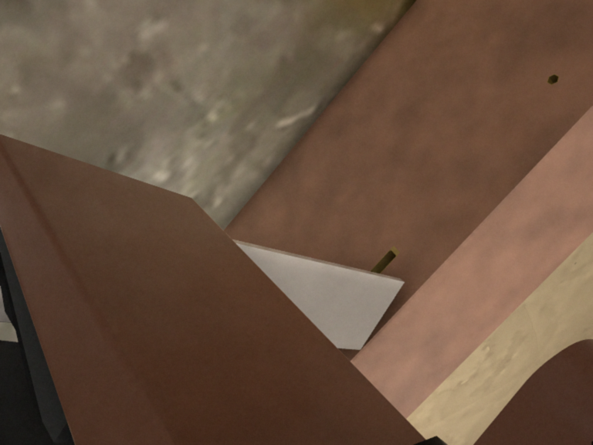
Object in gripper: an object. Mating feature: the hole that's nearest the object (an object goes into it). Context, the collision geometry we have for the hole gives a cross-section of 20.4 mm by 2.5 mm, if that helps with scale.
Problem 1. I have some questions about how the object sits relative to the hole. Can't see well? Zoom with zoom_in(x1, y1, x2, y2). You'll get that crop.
zoom_in(220, 165, 500, 445)
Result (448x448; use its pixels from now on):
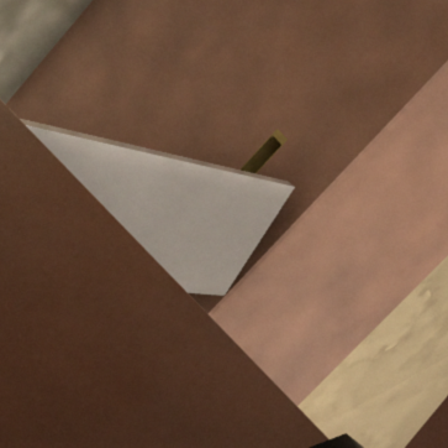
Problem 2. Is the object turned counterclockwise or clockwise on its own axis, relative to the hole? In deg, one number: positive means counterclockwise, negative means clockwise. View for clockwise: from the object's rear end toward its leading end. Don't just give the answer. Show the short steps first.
Across its leading end, its midline runs from [222, 292] to [293, 185]
Matched to the hole, that would run from [217, 287] to [298, 190]
So it's rolled about 6° counterclockwise
=> 6
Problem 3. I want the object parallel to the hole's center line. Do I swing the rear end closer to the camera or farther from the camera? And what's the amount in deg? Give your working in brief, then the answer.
Leading end at [257, 239]
30 mm back along its center line: [113, 212]
If it were straight, that would be at [118, 173]
The difference has a component of 10.5 px closer to the camera
At about 6.21 px/mm, that's 10.5 / 6.21 = 1.7 mm
Its rear end leans asin(1.7 / 30) = 3° that way, so its leading end points farther from the camera
=> farther, 3°
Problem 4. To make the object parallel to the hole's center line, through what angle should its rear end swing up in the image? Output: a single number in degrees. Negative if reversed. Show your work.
Leading end at [257, 239]
30 mm back along its center line: [113, 212]
If it were straight, that would be at [118, 173]
The difference has a component of 37.1 px down in the image
At about 8.67 px/mm, that's 37.1 / 8.67 = 4.3 mm
Its rear end leans asin(4.3 / 30) = 8° that way, so its leading end points up in the image
=> 8
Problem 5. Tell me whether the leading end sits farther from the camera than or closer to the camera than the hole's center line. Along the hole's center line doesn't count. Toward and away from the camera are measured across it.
closer
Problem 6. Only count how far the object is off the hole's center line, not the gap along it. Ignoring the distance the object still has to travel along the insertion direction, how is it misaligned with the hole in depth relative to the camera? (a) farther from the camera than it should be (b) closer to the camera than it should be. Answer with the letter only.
b
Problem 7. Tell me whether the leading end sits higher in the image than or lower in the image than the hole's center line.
lower
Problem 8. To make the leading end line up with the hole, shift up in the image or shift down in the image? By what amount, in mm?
up, 4.8 mm
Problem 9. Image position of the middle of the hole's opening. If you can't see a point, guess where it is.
[231, 189]
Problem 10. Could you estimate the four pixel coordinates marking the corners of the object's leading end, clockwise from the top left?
[290, 182], [297, 188], [225, 295], [219, 289]
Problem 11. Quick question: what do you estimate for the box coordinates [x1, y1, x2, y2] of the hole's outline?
[183, 134, 281, 242]
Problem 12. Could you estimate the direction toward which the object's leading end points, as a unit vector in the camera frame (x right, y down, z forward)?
[0.65, 0.21, 0.73]
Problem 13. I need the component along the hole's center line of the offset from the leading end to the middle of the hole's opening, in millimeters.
7.0 mm
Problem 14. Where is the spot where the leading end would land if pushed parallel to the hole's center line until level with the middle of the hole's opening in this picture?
[283, 252]
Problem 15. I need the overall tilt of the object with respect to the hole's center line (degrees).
9°
